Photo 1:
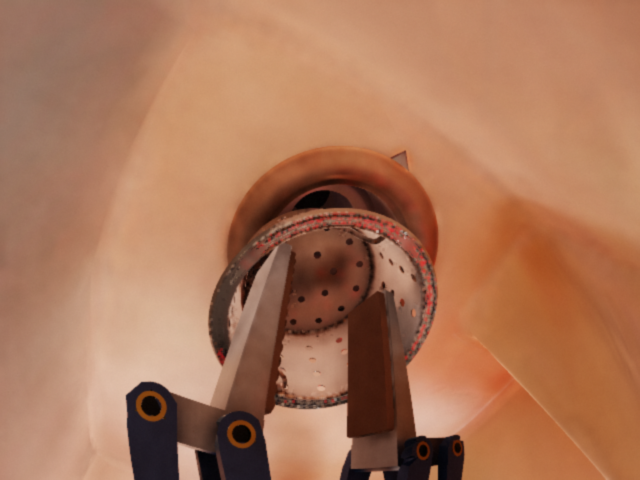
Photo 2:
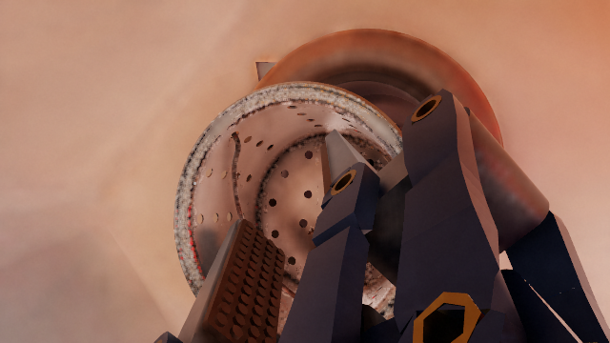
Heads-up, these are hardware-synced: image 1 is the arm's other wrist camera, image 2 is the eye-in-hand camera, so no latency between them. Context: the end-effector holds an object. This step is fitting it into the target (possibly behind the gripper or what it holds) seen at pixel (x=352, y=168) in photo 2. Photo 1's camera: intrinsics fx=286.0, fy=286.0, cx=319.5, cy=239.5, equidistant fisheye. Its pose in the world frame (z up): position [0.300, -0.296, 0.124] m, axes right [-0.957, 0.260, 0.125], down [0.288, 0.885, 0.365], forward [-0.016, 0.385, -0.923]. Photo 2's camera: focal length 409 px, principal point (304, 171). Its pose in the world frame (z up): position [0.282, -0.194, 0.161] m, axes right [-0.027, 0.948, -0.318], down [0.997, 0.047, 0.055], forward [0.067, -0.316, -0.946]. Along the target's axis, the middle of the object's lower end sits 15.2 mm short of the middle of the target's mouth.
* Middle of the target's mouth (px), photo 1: (340, 261)
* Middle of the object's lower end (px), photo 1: (308, 277)
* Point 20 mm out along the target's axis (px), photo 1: (348, 280)
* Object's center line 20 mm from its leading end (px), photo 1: (318, 298)
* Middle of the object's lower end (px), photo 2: (330, 213)
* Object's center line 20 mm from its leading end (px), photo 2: (312, 215)
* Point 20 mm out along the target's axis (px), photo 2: (341, 171)
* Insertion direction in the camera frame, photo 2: [0.32, -0.05, 0.95]
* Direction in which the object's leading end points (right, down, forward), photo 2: [0.35, 0.06, 0.94]
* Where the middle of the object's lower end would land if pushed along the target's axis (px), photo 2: (339, 207)
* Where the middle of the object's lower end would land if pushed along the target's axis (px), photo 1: (306, 262)
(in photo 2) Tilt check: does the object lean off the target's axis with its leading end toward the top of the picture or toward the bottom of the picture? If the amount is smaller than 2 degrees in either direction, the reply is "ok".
Down
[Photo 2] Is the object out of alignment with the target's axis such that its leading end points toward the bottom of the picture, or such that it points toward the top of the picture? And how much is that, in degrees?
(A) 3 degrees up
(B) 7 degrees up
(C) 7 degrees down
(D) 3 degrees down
C
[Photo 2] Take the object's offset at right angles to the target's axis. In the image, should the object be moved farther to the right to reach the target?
Yes
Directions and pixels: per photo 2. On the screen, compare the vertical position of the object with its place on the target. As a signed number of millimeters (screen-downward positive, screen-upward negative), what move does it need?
-16.3 mm
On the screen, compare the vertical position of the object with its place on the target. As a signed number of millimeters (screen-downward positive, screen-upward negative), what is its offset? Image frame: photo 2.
+16.3 mm
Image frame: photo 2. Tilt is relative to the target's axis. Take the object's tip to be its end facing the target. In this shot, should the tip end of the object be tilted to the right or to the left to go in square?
It should be tilted to the left.
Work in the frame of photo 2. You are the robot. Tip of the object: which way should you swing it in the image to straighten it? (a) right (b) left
b
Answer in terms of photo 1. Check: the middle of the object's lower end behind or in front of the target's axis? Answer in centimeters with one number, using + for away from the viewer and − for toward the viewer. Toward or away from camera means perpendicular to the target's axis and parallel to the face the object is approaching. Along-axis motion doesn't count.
-0.51
